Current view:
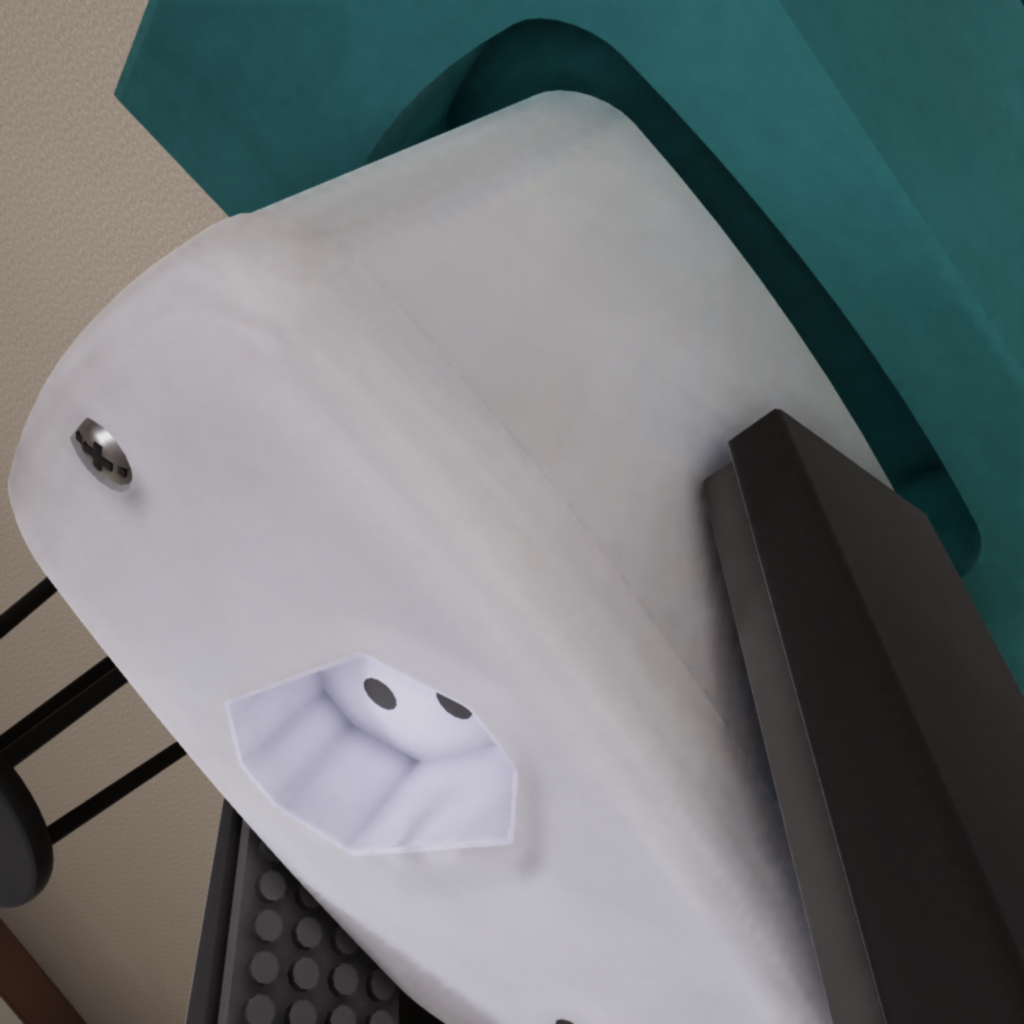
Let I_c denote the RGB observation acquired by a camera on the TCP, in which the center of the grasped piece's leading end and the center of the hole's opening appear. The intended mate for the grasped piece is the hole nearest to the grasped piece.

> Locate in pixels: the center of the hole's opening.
[633, 382]
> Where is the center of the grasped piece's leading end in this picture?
[610, 478]
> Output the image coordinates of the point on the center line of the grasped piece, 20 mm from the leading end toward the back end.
[522, 578]
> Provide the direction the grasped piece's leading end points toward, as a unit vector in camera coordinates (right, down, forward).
[0.52, -0.53, 0.67]
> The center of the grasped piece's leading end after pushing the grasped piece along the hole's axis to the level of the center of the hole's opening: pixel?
[661, 406]
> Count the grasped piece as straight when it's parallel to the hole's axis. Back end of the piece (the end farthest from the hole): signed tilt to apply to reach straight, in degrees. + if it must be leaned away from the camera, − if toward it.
16.6°
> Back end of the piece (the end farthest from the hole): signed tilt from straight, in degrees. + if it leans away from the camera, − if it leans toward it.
-16.6°
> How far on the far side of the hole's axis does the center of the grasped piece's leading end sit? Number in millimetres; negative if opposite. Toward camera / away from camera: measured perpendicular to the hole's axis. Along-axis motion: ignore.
0.8
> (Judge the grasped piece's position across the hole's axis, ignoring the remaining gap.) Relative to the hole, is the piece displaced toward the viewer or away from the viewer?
Away from the viewer
